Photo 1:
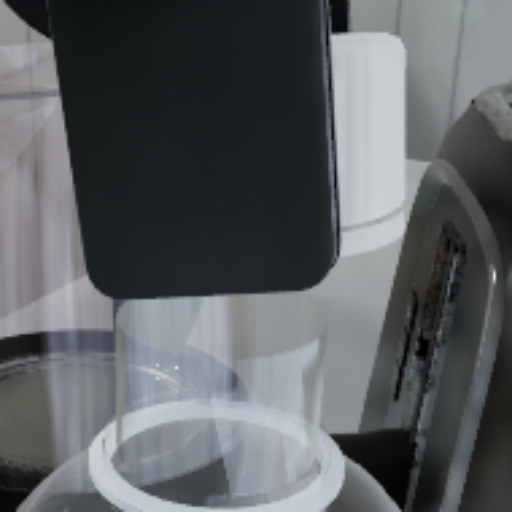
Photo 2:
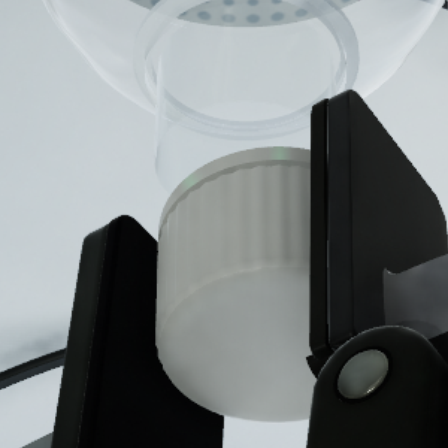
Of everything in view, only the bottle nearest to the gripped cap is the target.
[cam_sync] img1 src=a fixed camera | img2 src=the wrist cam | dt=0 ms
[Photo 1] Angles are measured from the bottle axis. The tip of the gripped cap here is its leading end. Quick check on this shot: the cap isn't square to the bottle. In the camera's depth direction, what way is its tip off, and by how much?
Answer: Toward the camera, 5.2°
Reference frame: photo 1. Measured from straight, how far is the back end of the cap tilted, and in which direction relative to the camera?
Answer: 5.2°, away from the camera
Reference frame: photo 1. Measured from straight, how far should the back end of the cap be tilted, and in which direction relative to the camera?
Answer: 5.2°, toward the camera
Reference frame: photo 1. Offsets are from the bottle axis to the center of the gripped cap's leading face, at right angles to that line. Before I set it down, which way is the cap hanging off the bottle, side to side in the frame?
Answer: Right
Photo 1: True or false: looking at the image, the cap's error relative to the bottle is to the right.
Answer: True
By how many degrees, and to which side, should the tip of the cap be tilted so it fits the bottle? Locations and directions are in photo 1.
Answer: 5.0° to the left
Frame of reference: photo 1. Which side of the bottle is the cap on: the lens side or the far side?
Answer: the far side
